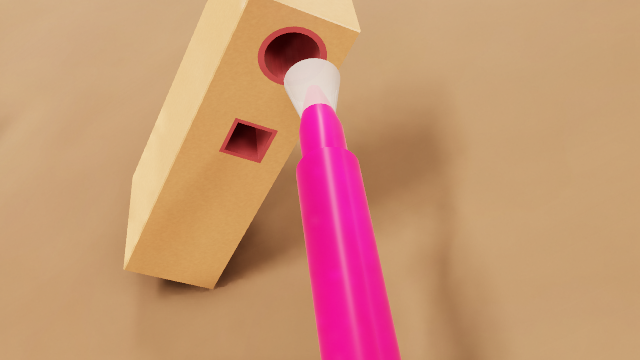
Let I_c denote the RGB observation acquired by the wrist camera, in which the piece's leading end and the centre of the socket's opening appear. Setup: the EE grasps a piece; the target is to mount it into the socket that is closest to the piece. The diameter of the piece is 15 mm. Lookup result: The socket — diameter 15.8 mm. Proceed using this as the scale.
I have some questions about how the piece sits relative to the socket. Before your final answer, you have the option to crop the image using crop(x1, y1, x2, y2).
crop(160, 0, 460, 300)
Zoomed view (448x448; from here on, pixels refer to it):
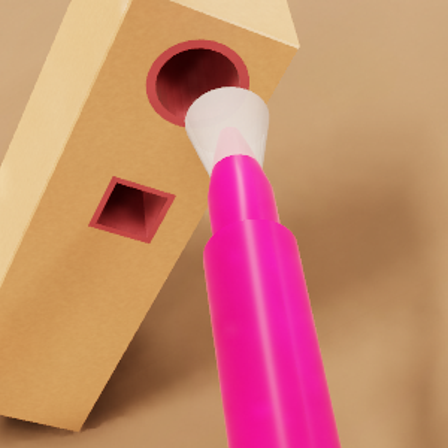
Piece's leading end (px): (226, 114)
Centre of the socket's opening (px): (197, 85)
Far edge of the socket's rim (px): (204, 119)
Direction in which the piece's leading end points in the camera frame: [-0.12, -0.72, 0.69]
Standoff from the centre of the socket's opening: 14 mm
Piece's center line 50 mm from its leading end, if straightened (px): (261, 308)
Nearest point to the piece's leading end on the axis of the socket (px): (204, 127)

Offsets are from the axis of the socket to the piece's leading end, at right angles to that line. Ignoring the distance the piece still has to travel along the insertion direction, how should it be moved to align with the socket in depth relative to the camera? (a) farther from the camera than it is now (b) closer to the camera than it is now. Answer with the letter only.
a

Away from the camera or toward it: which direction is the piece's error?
Toward the camera.
